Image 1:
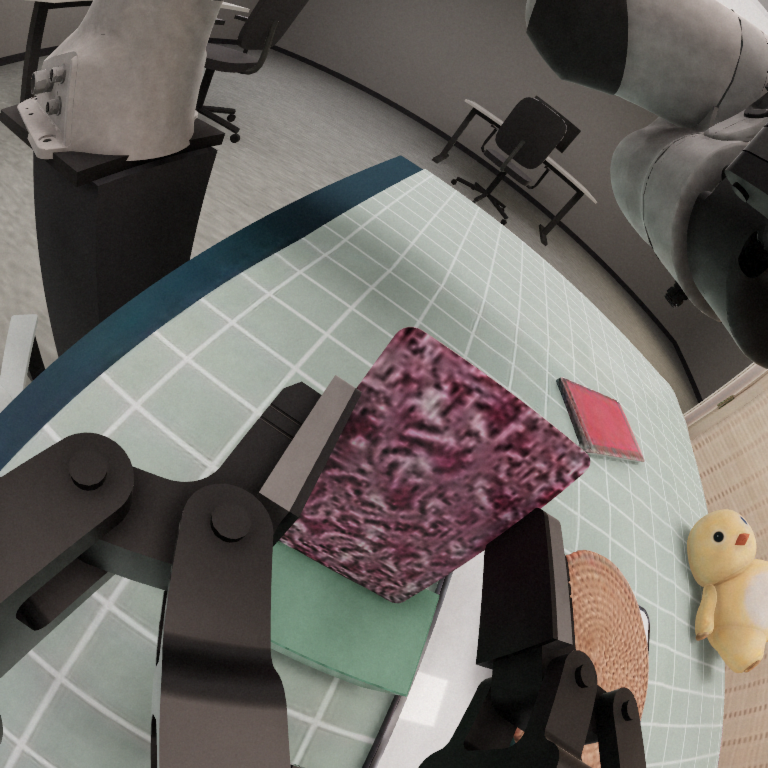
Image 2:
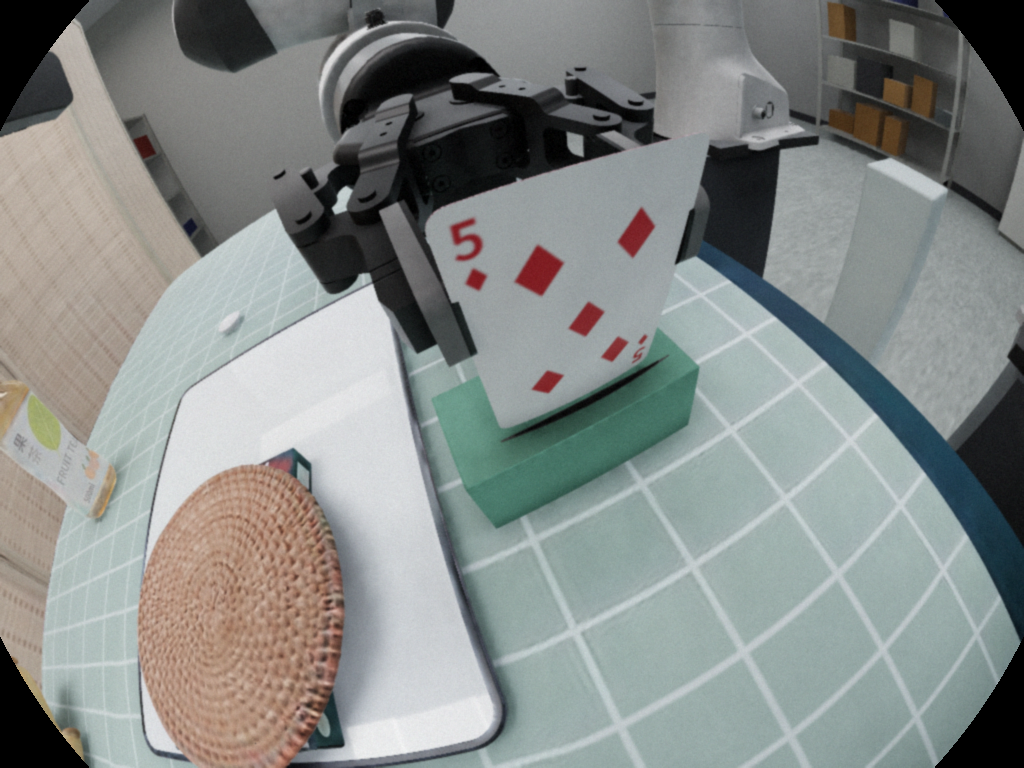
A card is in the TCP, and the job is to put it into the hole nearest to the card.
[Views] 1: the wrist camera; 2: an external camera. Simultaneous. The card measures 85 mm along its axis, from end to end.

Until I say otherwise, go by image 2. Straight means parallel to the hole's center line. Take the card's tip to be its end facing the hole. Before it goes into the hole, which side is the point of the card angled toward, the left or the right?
It's angled toward the left.
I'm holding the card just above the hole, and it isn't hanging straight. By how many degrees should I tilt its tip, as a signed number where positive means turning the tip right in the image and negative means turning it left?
6.7°
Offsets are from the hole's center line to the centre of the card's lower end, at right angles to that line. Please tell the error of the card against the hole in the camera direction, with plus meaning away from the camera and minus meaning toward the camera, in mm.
+0.9 mm
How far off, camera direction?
0.9 mm too far from the camera.
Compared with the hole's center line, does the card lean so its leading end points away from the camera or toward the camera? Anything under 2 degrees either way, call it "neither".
away
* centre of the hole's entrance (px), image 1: [320, 559]
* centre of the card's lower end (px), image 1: [329, 569]
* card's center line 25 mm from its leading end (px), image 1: [367, 537]
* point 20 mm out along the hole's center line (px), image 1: [343, 548]
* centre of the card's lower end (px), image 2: [578, 394]
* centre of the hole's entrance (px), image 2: [592, 399]
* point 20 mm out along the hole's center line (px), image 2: [587, 357]
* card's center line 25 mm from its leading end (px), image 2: [582, 355]
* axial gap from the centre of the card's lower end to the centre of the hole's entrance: 2.2 mm
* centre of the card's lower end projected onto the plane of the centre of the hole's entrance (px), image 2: [579, 399]
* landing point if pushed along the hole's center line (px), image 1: [327, 570]
